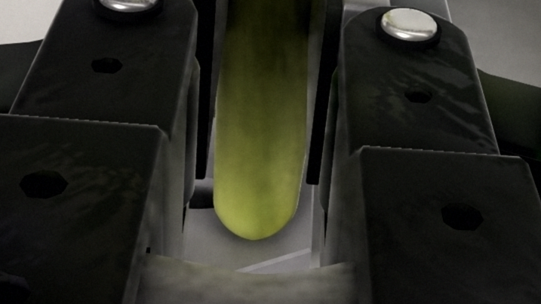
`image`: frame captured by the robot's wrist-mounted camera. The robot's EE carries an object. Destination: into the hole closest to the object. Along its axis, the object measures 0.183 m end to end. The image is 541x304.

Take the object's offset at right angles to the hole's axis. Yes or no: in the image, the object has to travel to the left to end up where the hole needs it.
Yes

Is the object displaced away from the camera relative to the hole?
No

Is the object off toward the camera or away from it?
toward

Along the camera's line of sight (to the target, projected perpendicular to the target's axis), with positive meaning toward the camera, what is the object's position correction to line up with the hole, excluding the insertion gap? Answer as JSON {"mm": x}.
{"mm": -8.6}
